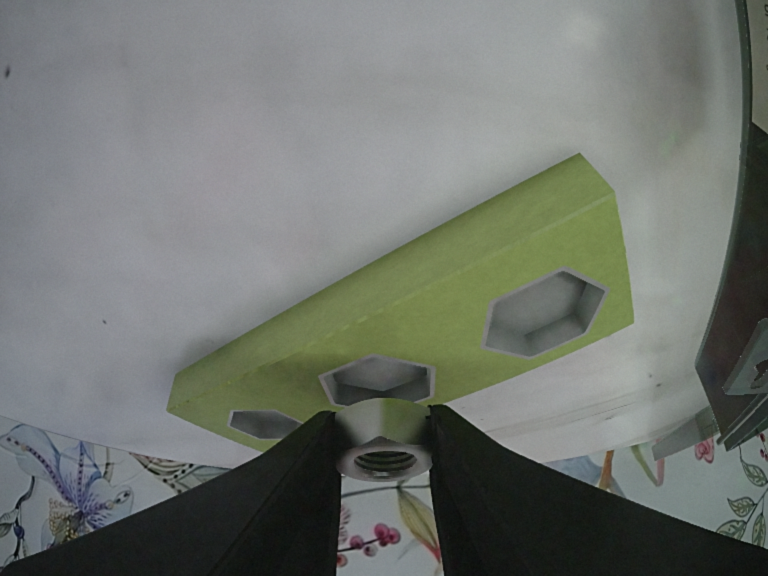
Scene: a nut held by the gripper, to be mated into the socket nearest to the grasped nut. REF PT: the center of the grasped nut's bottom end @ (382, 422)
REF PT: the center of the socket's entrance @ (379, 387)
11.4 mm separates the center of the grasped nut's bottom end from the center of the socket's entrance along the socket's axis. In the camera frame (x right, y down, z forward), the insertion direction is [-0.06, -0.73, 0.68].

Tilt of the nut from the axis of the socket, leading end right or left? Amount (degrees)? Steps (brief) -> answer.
Leading end at (382, 422)
10 mm back along its center line: (384, 458)
If it were straight, that would be at (385, 459)
The difference has a component of 0.5 px left
At about 4.28 px/mm, that's 0.5 / 4.28 = 0.1 mm
Its back end leans asin(0.1 / 10) = 1° that way, so its leading end points right
Answer: right, 1 degree

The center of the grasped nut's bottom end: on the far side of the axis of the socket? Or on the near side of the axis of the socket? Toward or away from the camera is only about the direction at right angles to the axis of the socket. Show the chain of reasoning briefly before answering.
Leading end at (382, 422), socket at (379, 387)
Gap along the axis ≈ 11.4 mm
Pushed straight in, it lands at (380, 382)
Its miss has a component of 5.4 px to the near side
Scale that way ≈ 1.77 px/mm
Offset = 5.4 / 1.77 = 3.1 mm
Answer: near side

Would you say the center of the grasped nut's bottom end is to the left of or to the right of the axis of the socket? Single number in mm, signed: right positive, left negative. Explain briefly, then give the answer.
Leading end at (382, 422), socket at (379, 387)
Gap along the axis ≈ 11.4 mm
Pushed straight in, it lands at (380, 382)
Its miss has a component of 1.3 px right
Scale that way ≈ 3.75 px/mm
Offset = 1.3 / 3.75 = 0.3 mm
Answer: 0.3

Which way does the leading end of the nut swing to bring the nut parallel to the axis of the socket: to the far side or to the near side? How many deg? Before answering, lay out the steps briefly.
If it were straight, the nut would be seen about 67° from end-on
It's seen about 61° from end-on
Its back end leans 67 - 61 = 6° to the near side, so its leading end points to the far side
Answer: near side, 6 degrees
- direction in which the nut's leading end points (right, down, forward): [-0.04, -0.65, 0.76]
